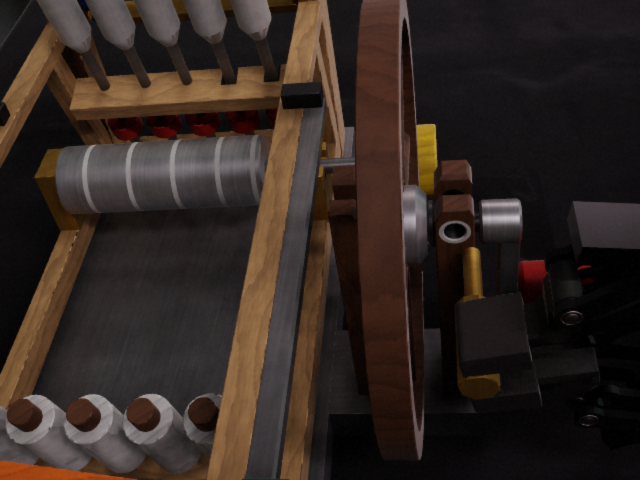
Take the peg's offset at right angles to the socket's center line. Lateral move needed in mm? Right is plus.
-4 mm
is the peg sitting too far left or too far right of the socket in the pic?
too far right
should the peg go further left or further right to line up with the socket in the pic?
further left
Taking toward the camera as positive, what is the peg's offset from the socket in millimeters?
-6 mm
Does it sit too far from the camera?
Yes.
